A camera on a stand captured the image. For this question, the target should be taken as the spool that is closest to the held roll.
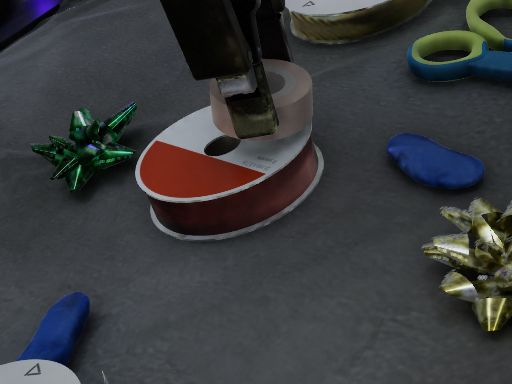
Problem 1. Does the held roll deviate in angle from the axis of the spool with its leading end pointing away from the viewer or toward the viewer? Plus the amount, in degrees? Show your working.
Leading end at [262, 114]
10 mm back along its center line: [261, 98]
If it were straight, that would be at [256, 98]
The difference has a component of 0.8 px toward the viewer
At about 0.85 px/mm, that's 0.8 / 0.85 = 0.9 mm
Its tail end leans asin(0.9 / 10) = 5° that way, so its leading end points away from the viewer
Final answer: away, 5°
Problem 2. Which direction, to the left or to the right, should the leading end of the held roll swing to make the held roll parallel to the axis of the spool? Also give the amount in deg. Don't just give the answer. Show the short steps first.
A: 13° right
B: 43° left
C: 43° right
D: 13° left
Leading end at [262, 114]
10 mm back along its center line: [261, 98]
If it were straight, that would be at [256, 98]
The difference has a component of 4.4 px to the right
At about 1.91 px/mm, that's 4.4 / 1.91 = 2.3 mm
Its tail end leans asin(2.3 / 10) = 13° that way, so its leading end points to the left
Final answer: A
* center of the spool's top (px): [222, 144]
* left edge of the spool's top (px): [134, 176]
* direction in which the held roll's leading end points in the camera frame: [0.06, 0.82, 0.58]
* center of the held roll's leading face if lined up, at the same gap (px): [216, 130]
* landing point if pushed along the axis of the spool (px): [267, 129]
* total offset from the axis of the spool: 25.5 mm
